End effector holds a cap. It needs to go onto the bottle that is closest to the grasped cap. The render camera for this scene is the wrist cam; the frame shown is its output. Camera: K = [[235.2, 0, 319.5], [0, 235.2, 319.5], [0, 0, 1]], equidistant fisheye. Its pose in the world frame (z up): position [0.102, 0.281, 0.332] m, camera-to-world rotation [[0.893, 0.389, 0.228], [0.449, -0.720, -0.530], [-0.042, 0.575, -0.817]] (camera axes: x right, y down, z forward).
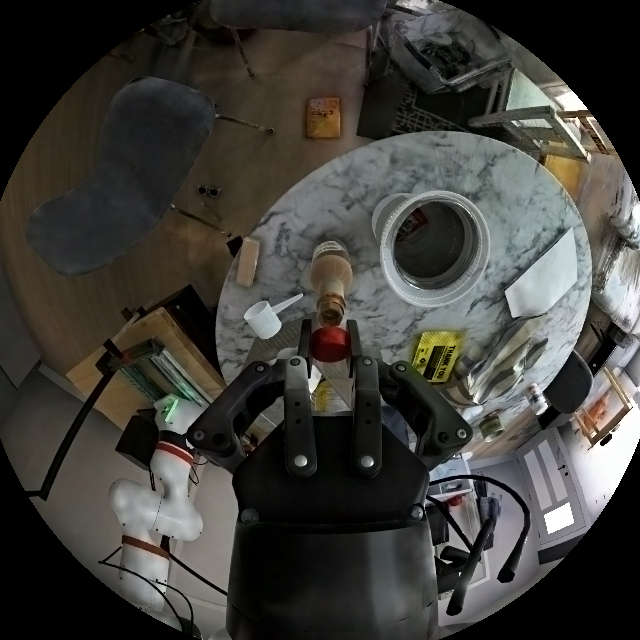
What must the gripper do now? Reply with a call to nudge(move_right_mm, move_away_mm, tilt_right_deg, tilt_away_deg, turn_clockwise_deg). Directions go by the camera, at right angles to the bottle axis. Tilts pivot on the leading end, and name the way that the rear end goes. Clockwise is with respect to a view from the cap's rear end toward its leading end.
nudge(0.2, 9.4, 0, -13, 0)

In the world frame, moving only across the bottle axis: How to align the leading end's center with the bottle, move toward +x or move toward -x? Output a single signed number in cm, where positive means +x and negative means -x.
0.45

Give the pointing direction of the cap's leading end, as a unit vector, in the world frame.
[-0.10, 0.20, -0.97]

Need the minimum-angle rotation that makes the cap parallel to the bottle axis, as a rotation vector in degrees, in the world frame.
[-12, -6, 0]
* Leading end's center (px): (329, 337)
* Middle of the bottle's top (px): (329, 318)
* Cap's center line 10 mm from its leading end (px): (329, 349)
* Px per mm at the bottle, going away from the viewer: 1.0
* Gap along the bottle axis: 3.64 cm
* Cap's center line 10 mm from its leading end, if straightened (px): (329, 347)
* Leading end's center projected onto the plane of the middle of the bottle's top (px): (329, 308)
